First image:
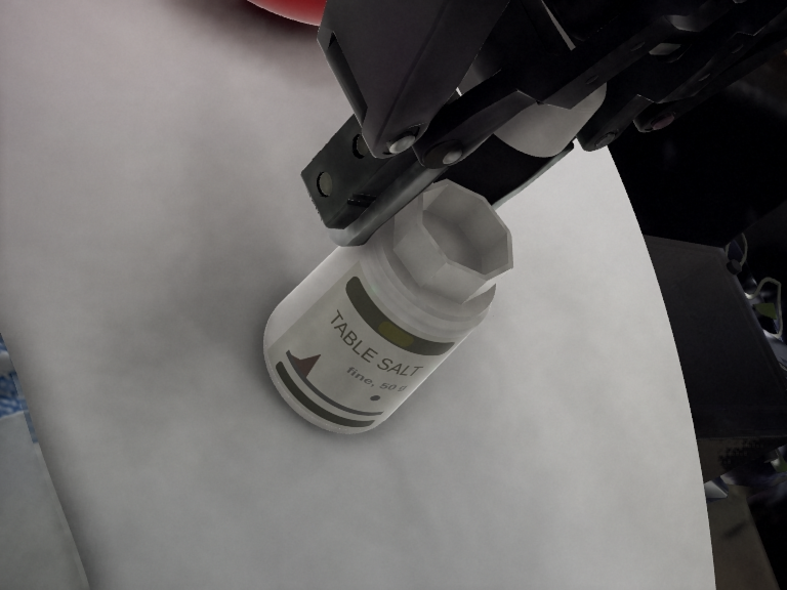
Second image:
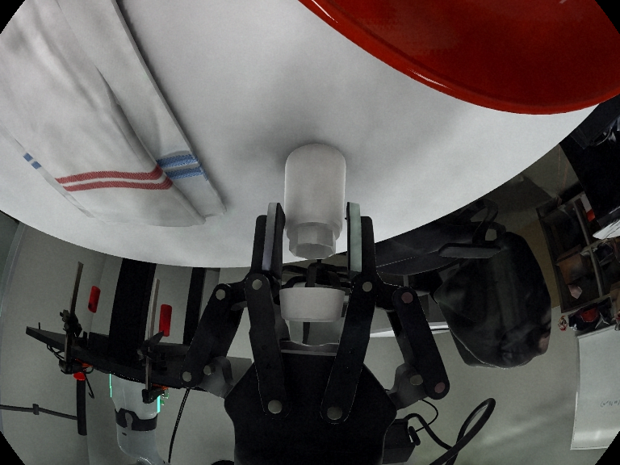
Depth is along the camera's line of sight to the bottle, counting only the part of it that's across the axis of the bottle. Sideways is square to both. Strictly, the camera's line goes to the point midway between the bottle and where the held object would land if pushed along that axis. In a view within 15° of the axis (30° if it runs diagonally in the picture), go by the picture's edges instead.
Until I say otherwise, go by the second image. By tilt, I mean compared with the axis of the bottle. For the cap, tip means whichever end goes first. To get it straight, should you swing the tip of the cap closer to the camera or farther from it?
farther
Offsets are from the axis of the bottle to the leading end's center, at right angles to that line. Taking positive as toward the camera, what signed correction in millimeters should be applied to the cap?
-16 mm
